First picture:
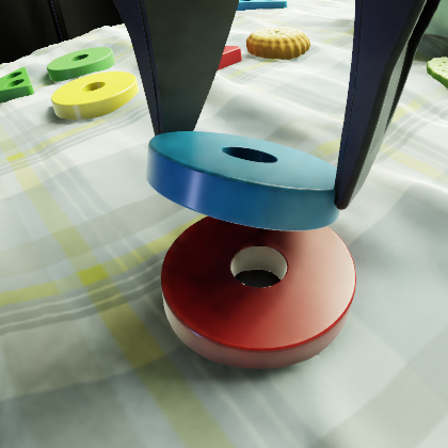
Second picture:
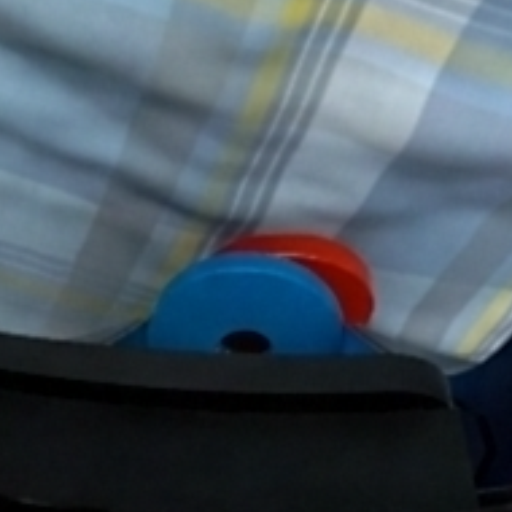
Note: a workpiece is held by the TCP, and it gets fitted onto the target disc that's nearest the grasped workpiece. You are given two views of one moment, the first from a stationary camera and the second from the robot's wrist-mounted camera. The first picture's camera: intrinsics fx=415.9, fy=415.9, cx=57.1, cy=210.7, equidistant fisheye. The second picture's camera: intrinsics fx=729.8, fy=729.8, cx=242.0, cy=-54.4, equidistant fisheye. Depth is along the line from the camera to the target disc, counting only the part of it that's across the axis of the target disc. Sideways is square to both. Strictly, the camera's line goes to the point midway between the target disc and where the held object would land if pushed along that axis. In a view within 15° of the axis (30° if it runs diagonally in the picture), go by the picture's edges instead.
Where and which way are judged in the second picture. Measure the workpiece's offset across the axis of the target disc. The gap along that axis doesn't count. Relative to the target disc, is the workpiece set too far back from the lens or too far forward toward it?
Too far forward toward the lens, 8 mm.
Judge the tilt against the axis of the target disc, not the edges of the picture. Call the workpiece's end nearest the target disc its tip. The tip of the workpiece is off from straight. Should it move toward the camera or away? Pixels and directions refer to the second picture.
toward
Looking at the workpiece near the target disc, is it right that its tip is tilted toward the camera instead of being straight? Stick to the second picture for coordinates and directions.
No
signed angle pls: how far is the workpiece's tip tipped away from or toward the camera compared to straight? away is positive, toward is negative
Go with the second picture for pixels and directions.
+21.9°
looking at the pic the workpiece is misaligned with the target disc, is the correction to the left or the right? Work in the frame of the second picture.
to the right
